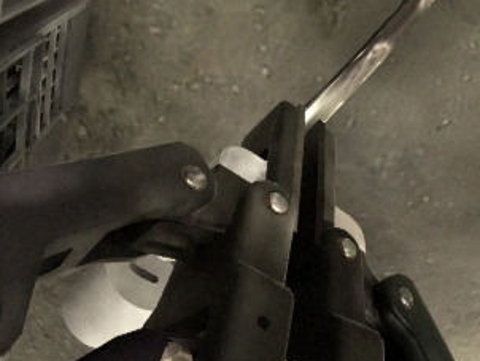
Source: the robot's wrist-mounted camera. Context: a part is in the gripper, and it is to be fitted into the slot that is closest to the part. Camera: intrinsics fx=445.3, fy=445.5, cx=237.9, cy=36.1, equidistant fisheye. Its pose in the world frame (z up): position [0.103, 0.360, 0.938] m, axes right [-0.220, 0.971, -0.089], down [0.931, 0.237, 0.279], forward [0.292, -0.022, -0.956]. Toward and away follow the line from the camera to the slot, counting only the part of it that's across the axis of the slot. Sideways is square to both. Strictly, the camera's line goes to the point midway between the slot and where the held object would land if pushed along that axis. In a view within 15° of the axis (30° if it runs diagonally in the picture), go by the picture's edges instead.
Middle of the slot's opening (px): (143, 273)
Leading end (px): (160, 257)
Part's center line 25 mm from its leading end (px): (198, 222)
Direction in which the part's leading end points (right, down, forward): [-0.62, 0.74, 0.28]
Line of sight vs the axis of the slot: 43°
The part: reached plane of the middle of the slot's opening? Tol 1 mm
No
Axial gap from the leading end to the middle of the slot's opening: 17.2 mm
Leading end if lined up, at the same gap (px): (165, 253)
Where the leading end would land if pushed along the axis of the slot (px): (138, 277)
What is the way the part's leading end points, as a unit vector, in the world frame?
[0.90, -0.43, 0.00]
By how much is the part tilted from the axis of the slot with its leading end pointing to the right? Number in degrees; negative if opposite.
-1
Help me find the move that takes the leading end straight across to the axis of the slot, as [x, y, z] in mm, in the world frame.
[0.5, 1.1, -3.3]
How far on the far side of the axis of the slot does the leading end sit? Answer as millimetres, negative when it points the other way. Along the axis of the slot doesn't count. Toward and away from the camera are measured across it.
-3.6
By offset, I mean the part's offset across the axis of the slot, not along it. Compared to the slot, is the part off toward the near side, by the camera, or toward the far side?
Toward the near side, 3.6 mm.
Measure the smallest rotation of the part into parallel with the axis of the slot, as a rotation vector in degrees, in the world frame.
[0, 0, 1]
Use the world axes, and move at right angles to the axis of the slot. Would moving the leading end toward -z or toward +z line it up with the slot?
-z
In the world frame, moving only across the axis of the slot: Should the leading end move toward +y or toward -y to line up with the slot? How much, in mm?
1.1 mm +y
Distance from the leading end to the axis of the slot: 3.6 mm
